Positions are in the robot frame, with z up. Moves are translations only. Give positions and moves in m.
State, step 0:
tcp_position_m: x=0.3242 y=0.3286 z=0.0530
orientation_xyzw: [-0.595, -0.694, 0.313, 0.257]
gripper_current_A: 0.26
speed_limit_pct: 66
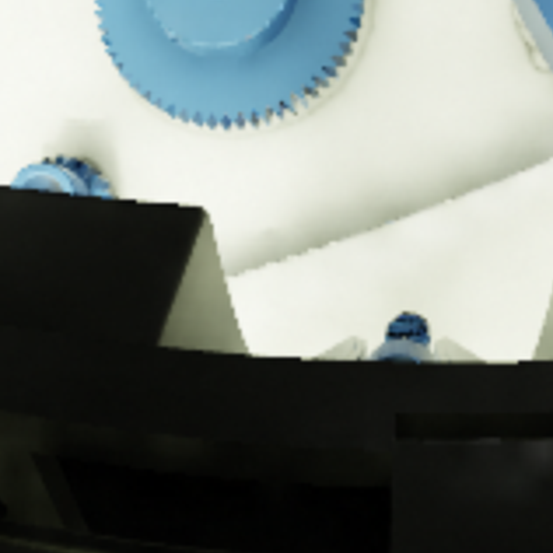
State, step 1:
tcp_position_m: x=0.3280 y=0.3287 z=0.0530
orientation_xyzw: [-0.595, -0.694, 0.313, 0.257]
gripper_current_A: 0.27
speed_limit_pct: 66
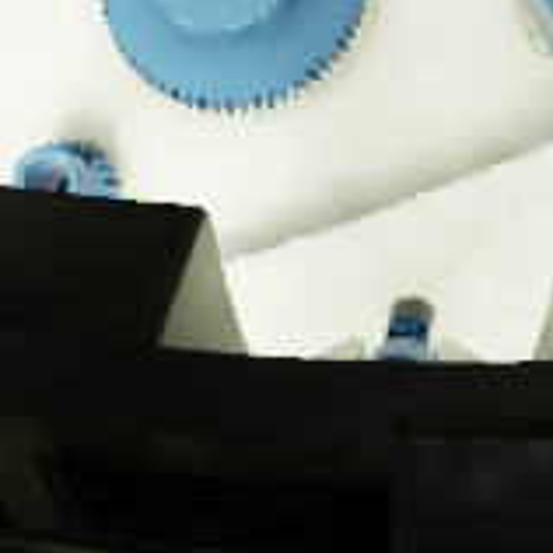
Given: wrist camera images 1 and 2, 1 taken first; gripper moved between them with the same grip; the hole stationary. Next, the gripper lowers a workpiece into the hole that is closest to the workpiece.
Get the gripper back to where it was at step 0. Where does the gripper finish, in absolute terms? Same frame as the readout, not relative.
x=0.3242 y=0.3286 z=0.0530
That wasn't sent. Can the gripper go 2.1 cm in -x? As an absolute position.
x=0.3070 y=0.3287 z=0.0530
